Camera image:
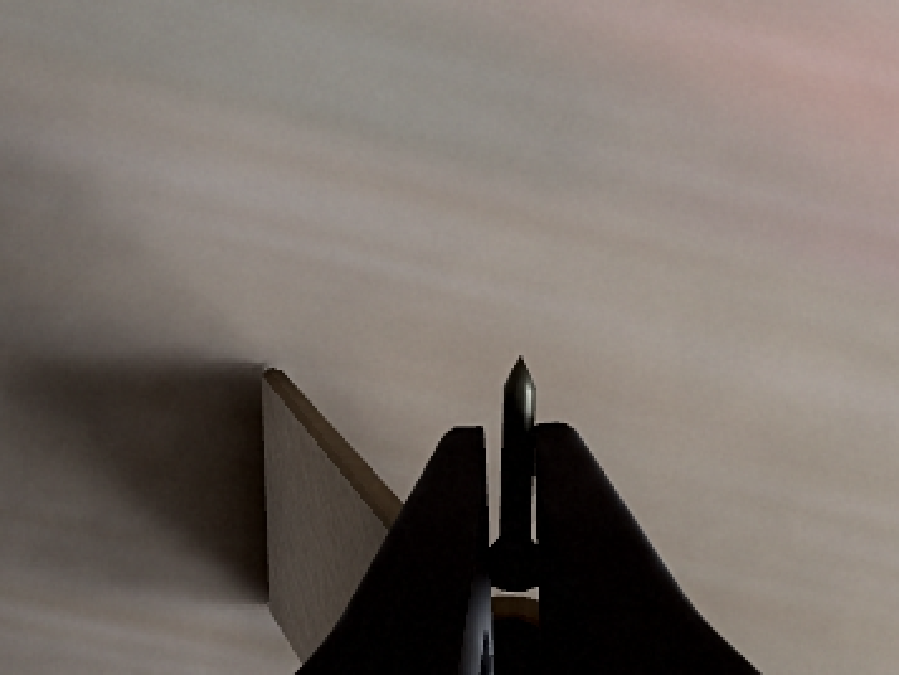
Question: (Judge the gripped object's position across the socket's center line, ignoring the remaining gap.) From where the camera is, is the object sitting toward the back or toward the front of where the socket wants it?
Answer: back

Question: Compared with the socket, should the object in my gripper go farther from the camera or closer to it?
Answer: It should go closer to the camera.
